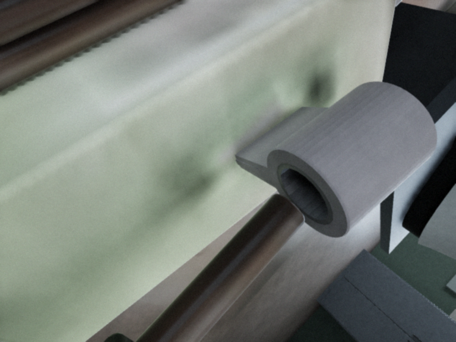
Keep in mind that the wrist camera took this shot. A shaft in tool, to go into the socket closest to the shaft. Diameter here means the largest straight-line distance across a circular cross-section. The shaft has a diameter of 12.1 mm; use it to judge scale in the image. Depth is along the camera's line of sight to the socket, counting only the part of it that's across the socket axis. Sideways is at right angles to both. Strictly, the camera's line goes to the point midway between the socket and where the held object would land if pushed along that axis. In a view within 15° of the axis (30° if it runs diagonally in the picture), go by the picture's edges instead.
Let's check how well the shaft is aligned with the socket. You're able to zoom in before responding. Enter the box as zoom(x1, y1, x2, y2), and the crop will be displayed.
zoom(180, 100, 400, 320)
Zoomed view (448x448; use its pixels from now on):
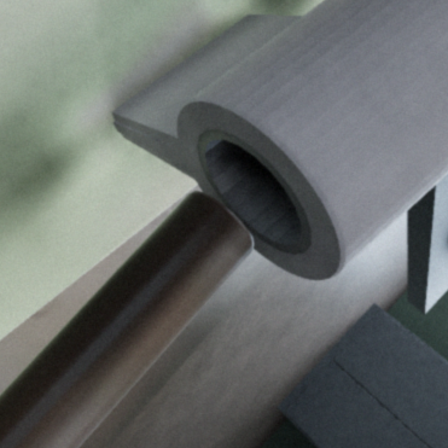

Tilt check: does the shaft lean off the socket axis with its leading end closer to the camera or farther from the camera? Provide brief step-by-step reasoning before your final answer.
If it were straight, the shaft would be seen about 70° from end-on
It's seen about 74° from end-on
Its rear end leans 74 - 70 = 4° farther from the camera, so its leading end points closer to the camera
Final answer: closer

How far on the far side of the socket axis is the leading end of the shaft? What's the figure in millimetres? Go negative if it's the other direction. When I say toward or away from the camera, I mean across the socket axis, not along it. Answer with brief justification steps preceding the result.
Leading end at (224, 217), socket at (250, 192)
Gap along the axis ≈ 3.0 mm
Pushed straight in, it lands at (238, 205)
Its miss has a component of 17.0 px farther from the camera
Scale that way ≈ 2.73 px/mm
Offset = 17.0 / 2.73 = 6.2 mm
Final answer: +6.2
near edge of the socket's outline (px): (272, 174)
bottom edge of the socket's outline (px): (294, 243)
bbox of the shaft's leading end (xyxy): [192, 187, 257, 247]
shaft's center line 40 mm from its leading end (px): (27, 433)
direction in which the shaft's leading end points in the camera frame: [0.69, -0.69, 0.22]
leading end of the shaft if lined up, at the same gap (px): (234, 205)
